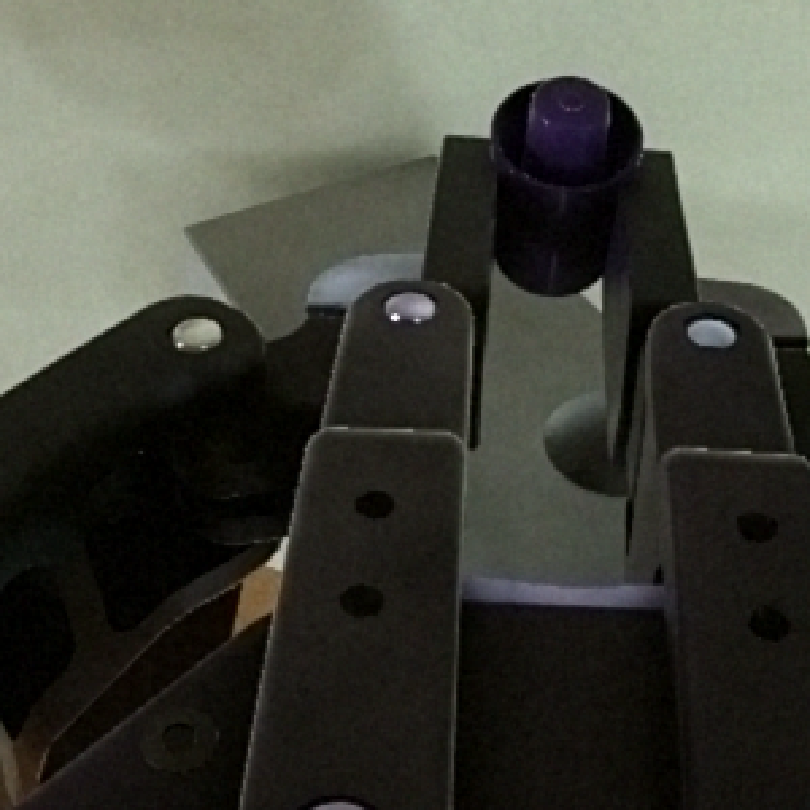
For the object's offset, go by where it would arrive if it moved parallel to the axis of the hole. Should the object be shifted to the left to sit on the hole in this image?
No

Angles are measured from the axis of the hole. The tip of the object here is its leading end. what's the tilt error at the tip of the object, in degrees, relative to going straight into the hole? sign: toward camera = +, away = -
-17°

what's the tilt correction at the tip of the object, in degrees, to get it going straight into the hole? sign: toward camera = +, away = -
+17°

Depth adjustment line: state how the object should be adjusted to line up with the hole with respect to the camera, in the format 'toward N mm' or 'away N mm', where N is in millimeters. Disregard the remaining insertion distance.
toward 3.6 mm
